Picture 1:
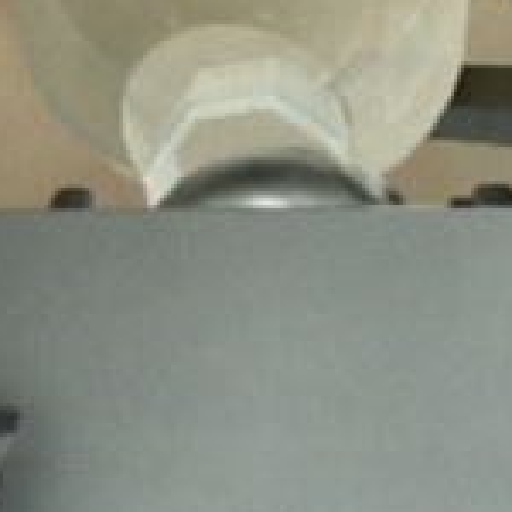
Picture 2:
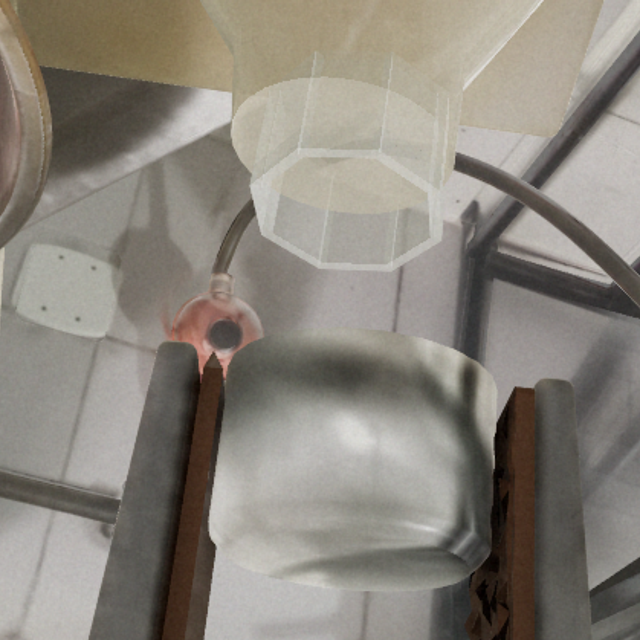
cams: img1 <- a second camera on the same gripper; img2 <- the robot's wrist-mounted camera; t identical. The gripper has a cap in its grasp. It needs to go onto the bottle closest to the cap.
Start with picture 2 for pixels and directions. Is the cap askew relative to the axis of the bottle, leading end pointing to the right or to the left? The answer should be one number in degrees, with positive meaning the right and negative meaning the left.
-1
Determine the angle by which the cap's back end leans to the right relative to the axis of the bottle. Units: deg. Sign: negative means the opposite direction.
+1
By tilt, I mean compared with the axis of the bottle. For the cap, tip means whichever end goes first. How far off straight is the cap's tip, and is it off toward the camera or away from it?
9°, toward the camera
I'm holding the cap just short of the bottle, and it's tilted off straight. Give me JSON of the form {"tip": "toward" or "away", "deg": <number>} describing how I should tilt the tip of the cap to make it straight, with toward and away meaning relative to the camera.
{"tip": "away", "deg": 9}
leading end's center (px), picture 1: (284,290)
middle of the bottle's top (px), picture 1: (251,201)
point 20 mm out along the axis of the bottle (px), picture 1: (244,273)
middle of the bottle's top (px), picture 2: (347,214)
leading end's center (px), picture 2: (361,385)
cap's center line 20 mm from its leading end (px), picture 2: (345,562)
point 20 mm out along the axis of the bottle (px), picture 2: (329,350)
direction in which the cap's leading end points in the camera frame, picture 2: [0.09, -0.90, 0.42]
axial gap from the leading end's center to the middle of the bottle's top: 24.2 mm
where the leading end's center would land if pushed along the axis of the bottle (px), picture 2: (380,217)
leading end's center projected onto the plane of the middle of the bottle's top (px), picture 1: (287,200)
